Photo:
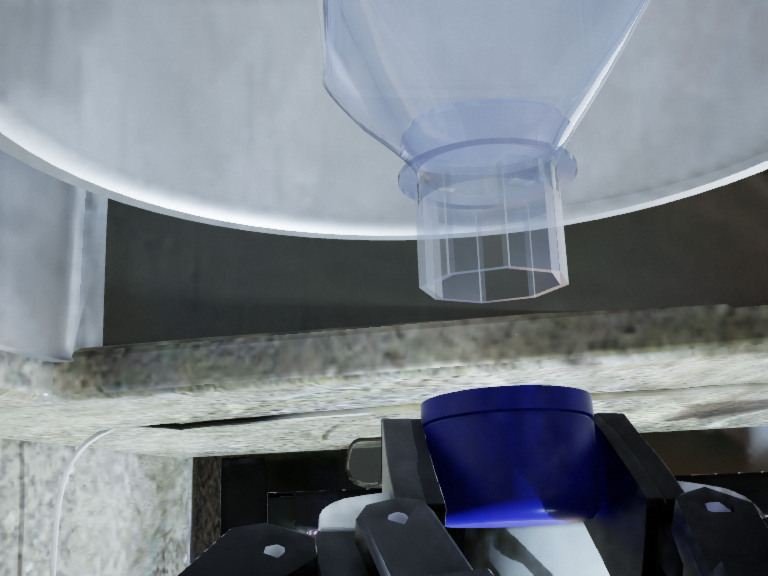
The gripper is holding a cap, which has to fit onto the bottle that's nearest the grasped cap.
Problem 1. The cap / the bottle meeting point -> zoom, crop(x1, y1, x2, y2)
crop(310, 196, 690, 576)
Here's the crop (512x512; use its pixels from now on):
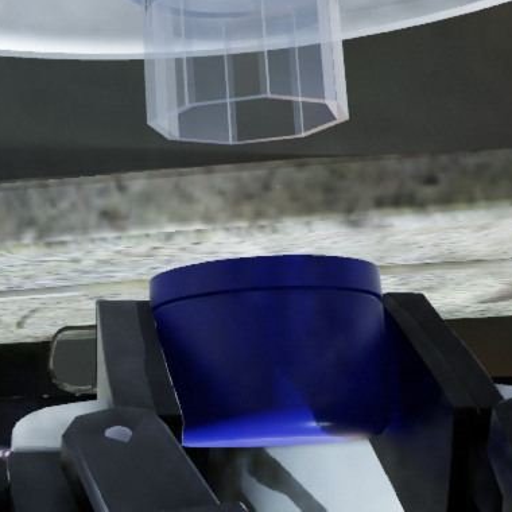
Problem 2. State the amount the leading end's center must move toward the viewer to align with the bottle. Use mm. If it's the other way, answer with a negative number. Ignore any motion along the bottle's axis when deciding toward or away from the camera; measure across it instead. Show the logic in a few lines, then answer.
Leading end at (262, 277), bottle at (248, 122)
Gap along the axis ≈ 18.4 mm
Pushed straight on, it lands at (254, 148)
Its miss has a component of 26.5 px away from the viewer
Scale that way ≈ 1.73 px/mm
Offset = 26.5 / 1.73 = 15.3 mm
Answer: 15.3
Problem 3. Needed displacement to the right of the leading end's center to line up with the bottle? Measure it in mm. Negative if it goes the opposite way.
-0.5
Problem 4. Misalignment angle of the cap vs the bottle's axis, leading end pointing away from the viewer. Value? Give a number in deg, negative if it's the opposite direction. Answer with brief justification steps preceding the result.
If it were straight, the cap would be seen about 83° from end-on
It's seen about 80° from end-on
Its rear end leans 83 - 80 = 3° toward the viewer, so its leading end points away from the viewer
Answer: 3
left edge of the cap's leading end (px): (149, 284)
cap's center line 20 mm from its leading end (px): (274, 426)
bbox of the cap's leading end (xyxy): [148, 254, 378, 297]
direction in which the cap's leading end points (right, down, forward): [-0.03, -0.95, 0.31]
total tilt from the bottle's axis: 3°
